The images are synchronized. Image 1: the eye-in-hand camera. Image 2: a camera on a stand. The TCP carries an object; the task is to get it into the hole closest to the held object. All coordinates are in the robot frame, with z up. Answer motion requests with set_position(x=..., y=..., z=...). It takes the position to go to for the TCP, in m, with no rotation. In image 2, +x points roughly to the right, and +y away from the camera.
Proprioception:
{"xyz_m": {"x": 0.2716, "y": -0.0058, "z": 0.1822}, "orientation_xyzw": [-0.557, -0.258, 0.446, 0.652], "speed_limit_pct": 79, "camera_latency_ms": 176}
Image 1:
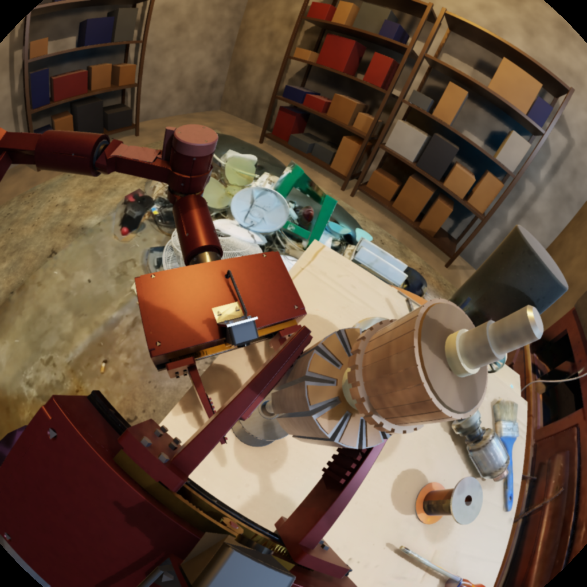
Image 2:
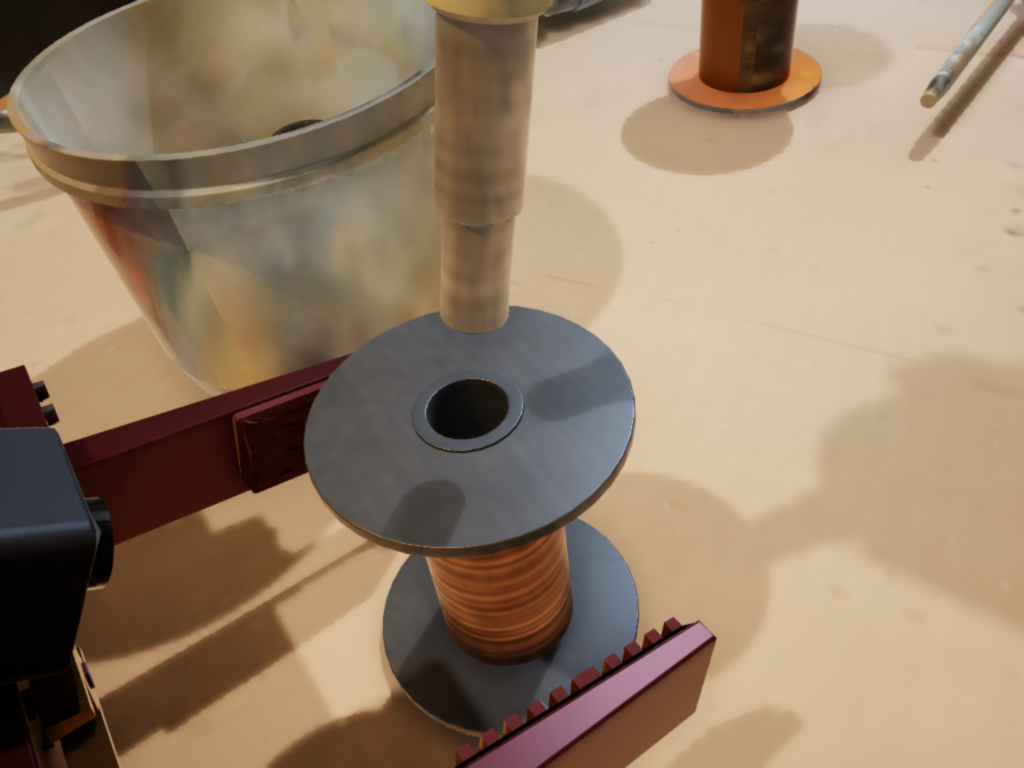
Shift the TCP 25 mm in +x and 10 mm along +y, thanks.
set_position(x=0.2966, y=0.0042, z=0.1822)
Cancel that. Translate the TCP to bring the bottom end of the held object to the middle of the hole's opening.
set_position(x=0.2675, y=-0.0035, z=0.1614)
